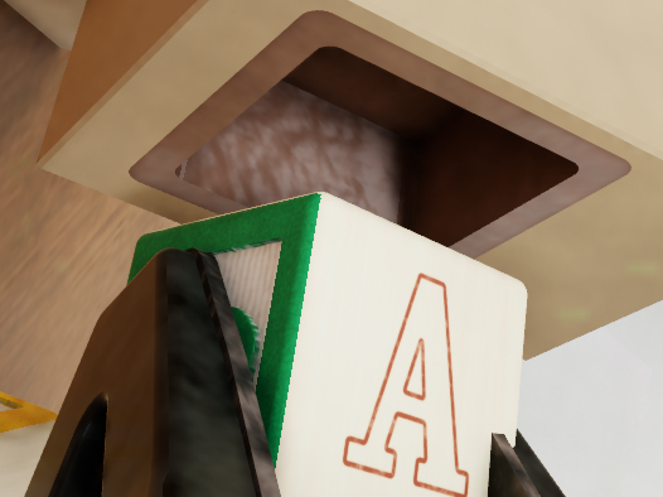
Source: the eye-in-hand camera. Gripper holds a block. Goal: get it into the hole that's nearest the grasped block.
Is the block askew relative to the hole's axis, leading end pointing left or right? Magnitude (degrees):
2 degrees right
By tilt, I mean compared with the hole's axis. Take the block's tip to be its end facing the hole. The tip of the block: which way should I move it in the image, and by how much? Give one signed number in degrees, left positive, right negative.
2°
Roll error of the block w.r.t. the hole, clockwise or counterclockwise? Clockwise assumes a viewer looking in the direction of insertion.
Clockwise
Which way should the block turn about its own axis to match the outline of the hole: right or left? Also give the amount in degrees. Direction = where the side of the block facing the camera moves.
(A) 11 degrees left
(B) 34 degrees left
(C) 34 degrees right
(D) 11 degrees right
A
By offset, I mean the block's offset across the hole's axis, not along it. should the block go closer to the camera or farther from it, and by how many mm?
closer to the camera, 6 mm
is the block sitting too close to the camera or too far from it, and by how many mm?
too far from the camera, 6 mm
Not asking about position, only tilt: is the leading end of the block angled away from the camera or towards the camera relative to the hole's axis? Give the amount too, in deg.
11 degrees towards
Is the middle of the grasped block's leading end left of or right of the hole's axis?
Left
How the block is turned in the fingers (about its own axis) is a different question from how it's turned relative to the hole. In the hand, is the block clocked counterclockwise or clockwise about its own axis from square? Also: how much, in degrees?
9 degrees clockwise
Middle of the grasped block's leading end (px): (332, 255)
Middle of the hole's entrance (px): (371, 171)
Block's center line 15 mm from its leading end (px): (309, 401)
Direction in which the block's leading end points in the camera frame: [0.13, -0.87, 0.47]
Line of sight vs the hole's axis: 59 degrees
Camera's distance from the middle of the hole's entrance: 13.4 cm
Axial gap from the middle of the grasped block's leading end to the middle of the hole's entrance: 7 mm
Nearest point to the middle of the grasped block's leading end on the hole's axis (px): (364, 233)
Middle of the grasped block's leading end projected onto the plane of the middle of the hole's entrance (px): (340, 195)
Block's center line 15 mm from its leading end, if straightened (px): (314, 393)
